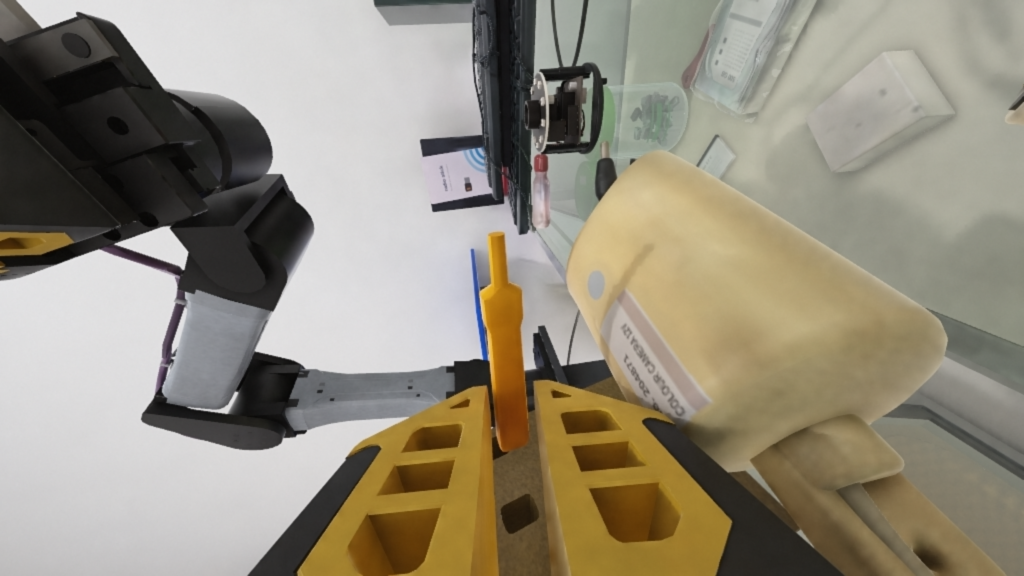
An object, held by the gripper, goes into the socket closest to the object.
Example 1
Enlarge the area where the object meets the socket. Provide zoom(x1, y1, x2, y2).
zoom(390, 330, 630, 570)
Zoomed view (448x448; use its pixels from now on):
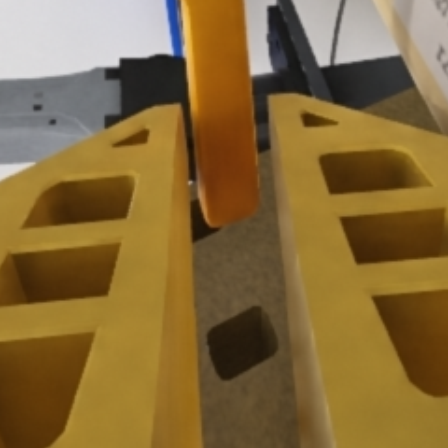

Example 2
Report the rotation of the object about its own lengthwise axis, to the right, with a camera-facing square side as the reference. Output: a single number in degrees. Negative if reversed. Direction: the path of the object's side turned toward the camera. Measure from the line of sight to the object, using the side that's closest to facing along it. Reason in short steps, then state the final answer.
Across its leading end, its midline runs from (203, 217) to (256, 200)
Square to the camera, that would run from (203, 211) to (257, 205)
So it's rolled about 13° to the right
Answer: 13

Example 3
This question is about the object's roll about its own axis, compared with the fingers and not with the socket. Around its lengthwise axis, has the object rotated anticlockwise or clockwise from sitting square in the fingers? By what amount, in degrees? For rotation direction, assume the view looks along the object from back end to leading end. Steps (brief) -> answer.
Across its leading end, its midline runs from (203, 217) to (256, 200)
Square in the fingers, that would run from (203, 211) to (257, 206)
So it's rolled about 14° anticlockwise
Answer: Anticlockwise, 14°

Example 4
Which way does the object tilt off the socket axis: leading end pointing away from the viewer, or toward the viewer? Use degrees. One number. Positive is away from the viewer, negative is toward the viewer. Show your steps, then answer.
If it were straight, the object would be seen about 31° from end-on
It's seen about 34° from end-on
Its back end leans 34 - 31 = 3° away from the viewer, so its leading end points toward the viewer
Answer: -3

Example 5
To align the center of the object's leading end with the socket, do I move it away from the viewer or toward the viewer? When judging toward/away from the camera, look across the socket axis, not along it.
Toward
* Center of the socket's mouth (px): (242, 341)
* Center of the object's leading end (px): (230, 208)
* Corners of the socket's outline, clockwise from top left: (201, 333), (261, 301), (283, 350), (220, 385)
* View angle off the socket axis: 21°
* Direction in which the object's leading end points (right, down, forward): [0.06, 0.86, 0.50]
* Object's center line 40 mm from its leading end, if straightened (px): (215, 36)
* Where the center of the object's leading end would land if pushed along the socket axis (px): (238, 305)
